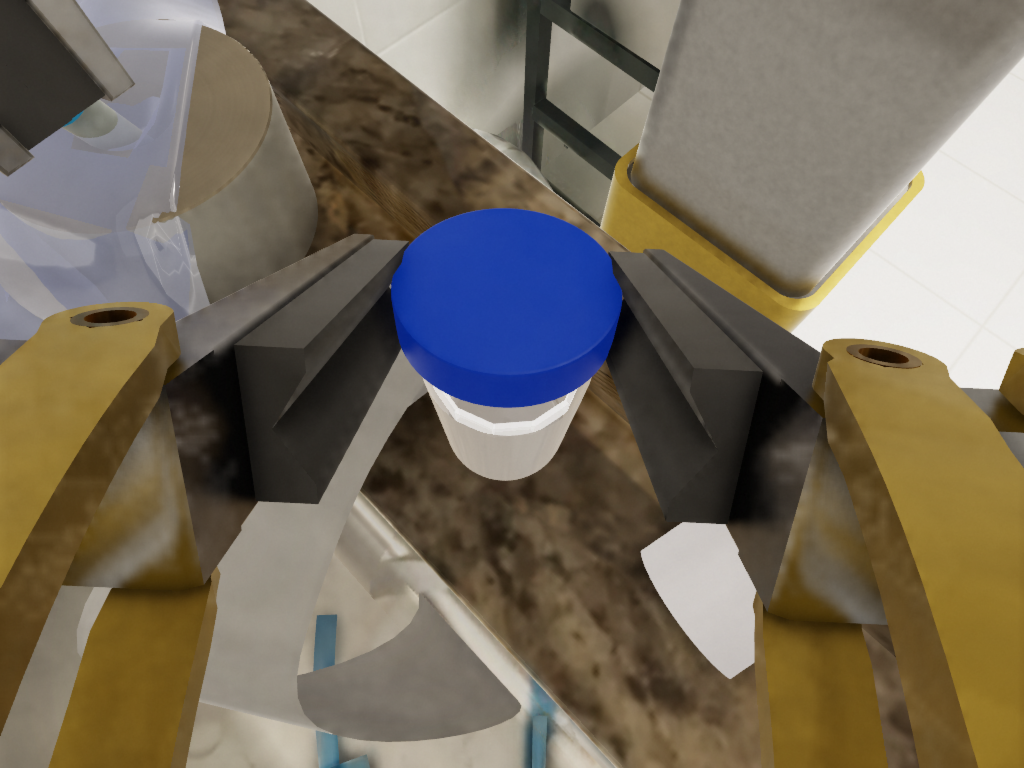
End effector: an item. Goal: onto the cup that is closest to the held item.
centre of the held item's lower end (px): (506, 316)
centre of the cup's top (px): (507, 355)
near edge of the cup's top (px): (505, 430)
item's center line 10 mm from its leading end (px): (507, 282)
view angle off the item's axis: 42 deg
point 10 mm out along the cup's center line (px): (507, 337)
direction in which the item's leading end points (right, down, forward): [-0.04, 0.57, 0.82]
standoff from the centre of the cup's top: 26 mm
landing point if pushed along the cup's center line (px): (504, 367)
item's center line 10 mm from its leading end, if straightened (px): (506, 291)
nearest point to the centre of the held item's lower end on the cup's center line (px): (508, 302)

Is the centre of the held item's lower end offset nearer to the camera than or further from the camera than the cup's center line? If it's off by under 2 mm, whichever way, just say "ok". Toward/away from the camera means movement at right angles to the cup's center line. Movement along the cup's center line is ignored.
nearer

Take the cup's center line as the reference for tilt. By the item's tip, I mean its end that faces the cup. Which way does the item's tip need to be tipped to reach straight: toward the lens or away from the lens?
Away from the lens, by 12°.

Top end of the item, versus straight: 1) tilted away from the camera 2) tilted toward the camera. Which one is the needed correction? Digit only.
2

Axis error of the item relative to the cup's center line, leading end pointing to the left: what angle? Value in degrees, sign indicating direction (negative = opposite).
1
